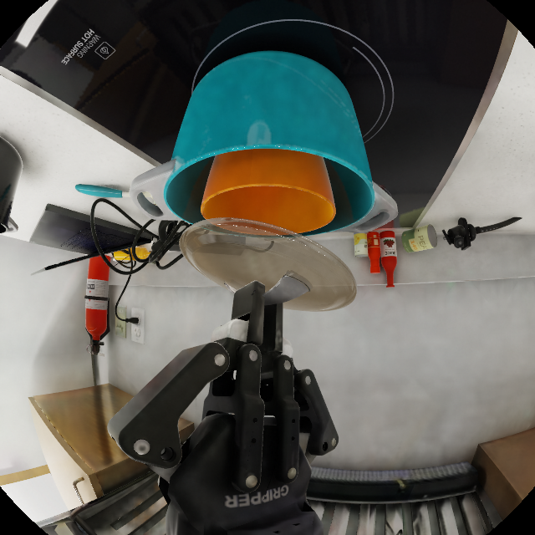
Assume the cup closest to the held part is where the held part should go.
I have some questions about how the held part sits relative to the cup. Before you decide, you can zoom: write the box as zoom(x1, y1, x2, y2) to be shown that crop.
zoom(90, 100, 400, 410)
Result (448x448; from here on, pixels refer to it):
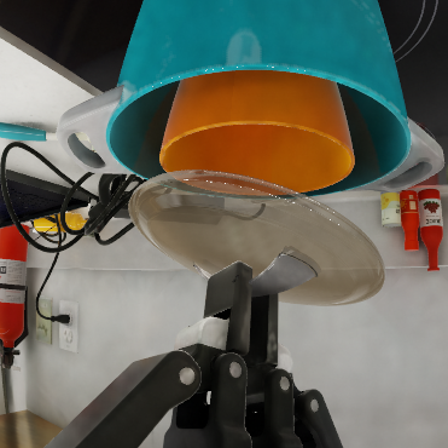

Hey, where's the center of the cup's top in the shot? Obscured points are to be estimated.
(256, 168)

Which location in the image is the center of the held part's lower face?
(254, 249)

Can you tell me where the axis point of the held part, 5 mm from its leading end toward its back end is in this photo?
(250, 260)

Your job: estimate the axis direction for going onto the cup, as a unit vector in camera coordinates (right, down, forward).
[0.02, -0.99, 0.15]

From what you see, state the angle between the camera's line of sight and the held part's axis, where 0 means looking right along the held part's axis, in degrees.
68.6°

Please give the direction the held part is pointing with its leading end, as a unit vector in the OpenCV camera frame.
[0.28, -0.88, 0.39]

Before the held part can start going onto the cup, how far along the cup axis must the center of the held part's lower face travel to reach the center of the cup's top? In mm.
30.4 mm

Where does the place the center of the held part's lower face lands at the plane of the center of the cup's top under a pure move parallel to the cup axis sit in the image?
(255, 182)

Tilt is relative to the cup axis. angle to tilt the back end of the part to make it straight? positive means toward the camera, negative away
-15.0°

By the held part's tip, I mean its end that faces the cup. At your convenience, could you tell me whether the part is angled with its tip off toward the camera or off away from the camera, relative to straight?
Away

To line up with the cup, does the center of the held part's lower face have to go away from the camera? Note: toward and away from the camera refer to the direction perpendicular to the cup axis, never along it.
no

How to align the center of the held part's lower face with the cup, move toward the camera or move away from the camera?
toward

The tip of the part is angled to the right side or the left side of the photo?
It is angled to the right side.

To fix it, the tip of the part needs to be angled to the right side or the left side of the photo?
It needs to be angled to the left side.
